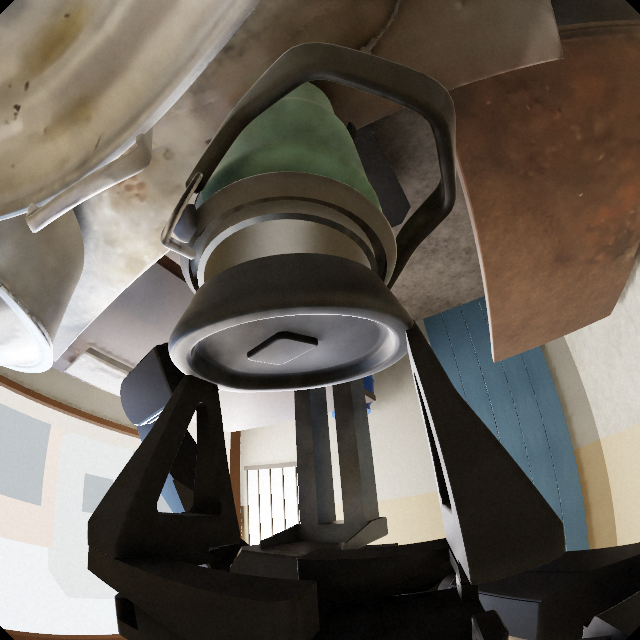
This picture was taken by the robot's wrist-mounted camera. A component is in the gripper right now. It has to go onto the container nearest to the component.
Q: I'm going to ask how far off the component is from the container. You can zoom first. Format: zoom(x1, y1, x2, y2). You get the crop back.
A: zoom(130, 100, 480, 450)
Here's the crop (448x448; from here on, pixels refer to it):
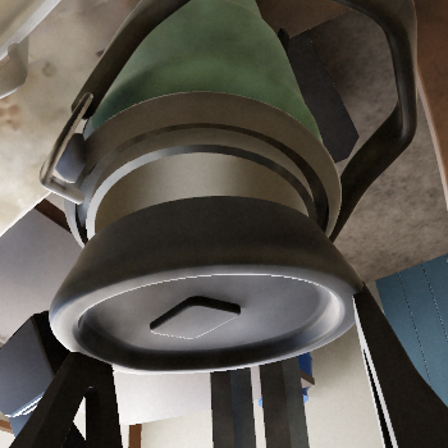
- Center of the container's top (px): [201, 239]
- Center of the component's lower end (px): [201, 276]
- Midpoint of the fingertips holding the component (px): [211, 321]
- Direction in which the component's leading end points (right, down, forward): [-0.11, -0.89, 0.43]
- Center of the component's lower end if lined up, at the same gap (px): [202, 262]
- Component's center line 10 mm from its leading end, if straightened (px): [201, 305]
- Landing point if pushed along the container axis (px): [201, 254]
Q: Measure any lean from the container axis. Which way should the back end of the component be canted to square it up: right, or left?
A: It should be canted left.
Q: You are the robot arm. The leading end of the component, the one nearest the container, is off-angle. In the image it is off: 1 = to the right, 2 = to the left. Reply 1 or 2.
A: 2
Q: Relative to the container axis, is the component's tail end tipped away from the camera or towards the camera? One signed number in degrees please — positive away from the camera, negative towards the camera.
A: 7
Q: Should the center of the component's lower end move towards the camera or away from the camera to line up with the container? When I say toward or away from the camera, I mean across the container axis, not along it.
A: Towards
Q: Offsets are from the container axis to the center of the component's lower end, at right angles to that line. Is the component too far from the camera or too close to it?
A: Too far from the camera, by 7.0 mm.
